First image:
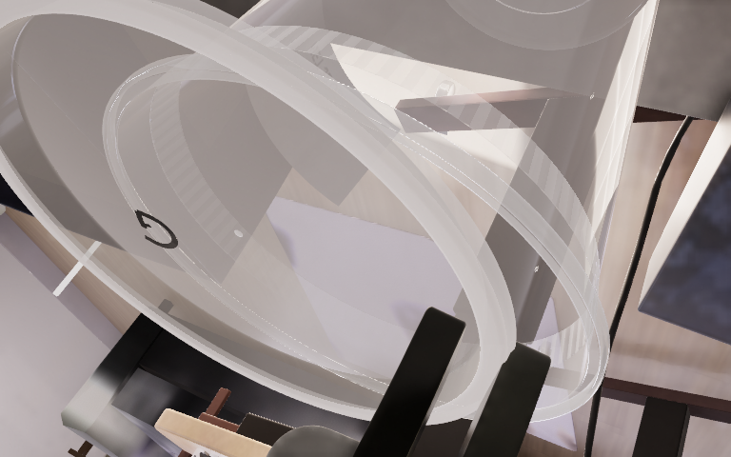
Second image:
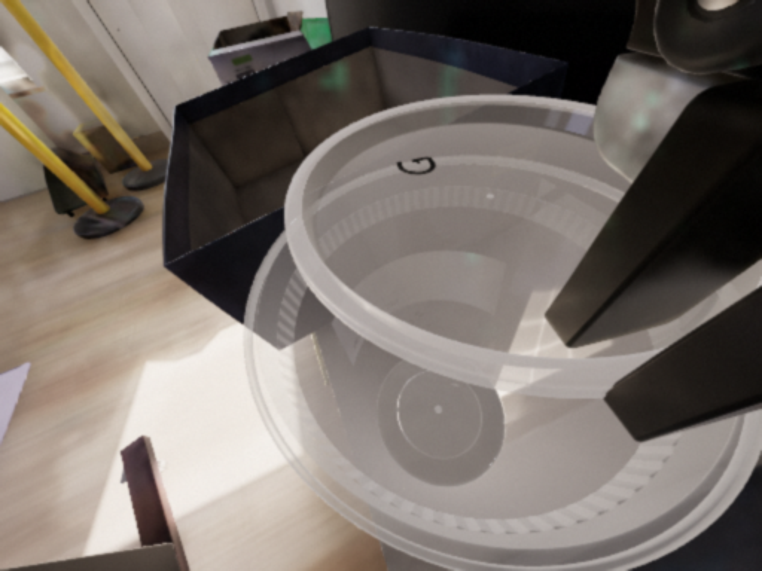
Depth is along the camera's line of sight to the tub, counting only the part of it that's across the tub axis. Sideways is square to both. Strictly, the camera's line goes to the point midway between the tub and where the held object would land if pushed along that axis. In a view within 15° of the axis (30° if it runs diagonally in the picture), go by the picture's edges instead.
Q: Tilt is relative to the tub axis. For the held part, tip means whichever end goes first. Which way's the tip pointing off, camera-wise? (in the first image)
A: Away from the camera.
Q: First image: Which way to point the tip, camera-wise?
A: Toward the camera.
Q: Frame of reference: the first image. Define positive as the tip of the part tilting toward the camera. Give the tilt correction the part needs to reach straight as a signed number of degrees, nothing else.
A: 3.2
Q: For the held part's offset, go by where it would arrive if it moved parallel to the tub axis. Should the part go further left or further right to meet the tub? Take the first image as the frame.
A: right
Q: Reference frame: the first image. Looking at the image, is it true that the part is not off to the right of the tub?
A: Yes
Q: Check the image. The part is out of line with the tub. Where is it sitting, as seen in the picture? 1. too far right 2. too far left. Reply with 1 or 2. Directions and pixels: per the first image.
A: 2
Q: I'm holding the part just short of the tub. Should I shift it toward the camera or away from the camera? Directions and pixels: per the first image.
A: I should shift it away from the camera.
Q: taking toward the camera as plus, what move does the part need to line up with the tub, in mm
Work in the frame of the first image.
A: -9.3 mm
